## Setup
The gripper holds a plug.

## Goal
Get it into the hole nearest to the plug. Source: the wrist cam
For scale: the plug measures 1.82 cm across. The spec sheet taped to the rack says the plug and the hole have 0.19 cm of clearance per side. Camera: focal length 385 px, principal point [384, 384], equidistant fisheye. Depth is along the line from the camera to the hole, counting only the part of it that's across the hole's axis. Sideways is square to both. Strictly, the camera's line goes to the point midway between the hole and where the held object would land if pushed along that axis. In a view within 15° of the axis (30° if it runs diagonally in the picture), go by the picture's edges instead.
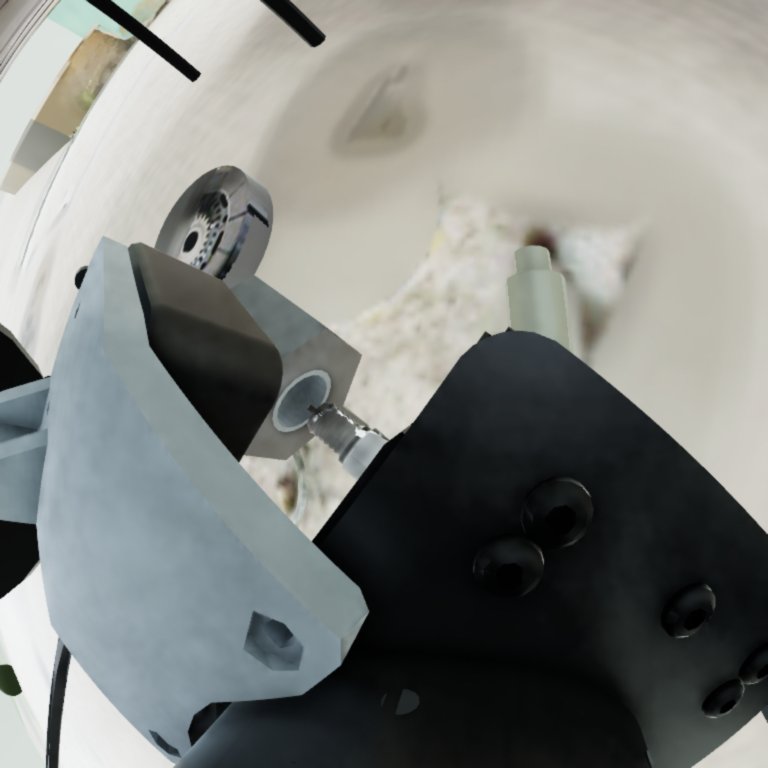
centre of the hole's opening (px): [302, 402]
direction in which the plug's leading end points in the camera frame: [-0.78, -0.60, 0.18]
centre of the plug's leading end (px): [308, 406]
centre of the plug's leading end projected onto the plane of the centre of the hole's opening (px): [308, 405]
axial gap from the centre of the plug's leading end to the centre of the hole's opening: 0.02 cm

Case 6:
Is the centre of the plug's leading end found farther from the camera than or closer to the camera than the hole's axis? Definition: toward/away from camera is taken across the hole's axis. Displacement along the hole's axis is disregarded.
farther

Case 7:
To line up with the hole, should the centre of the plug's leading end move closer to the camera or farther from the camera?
closer
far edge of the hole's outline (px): [314, 412]

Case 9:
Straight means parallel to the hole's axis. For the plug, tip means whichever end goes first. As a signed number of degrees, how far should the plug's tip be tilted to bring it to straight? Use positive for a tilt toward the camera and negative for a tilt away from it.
-14°
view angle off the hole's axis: 58 degrees
